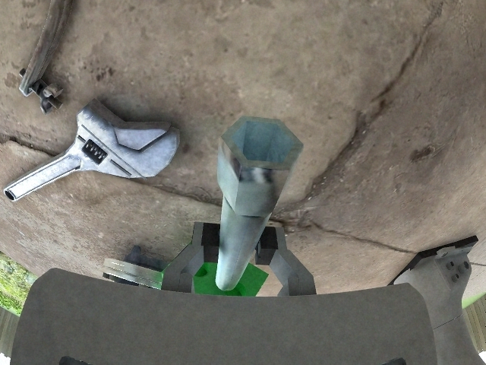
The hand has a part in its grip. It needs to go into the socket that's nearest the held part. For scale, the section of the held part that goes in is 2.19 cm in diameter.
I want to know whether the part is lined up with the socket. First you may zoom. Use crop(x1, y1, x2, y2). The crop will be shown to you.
crop(170, 220, 270, 320)
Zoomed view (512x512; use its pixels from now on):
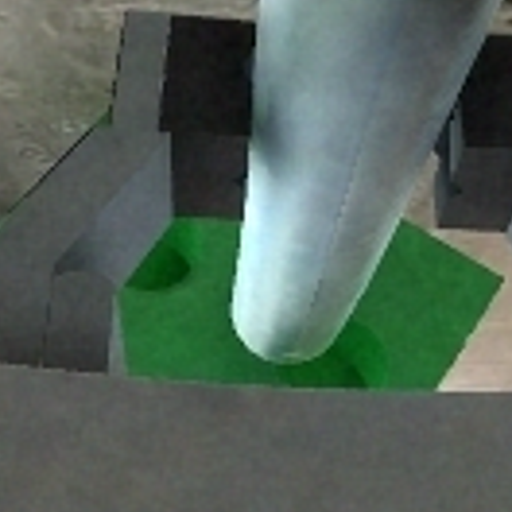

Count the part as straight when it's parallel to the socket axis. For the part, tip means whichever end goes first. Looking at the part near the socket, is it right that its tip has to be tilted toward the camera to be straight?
Yes

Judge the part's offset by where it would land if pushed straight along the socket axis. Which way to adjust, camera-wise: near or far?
Near.

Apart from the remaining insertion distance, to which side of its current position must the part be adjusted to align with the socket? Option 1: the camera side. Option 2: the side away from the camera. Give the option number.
1

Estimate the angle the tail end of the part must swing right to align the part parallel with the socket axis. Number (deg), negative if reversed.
0

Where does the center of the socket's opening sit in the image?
(332, 364)

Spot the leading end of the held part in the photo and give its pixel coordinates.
(287, 310)

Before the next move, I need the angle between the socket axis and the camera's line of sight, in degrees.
23

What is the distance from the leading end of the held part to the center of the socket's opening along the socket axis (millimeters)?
14.3

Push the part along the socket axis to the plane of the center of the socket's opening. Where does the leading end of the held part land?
(278, 337)

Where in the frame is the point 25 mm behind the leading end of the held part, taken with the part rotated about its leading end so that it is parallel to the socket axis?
(305, 256)
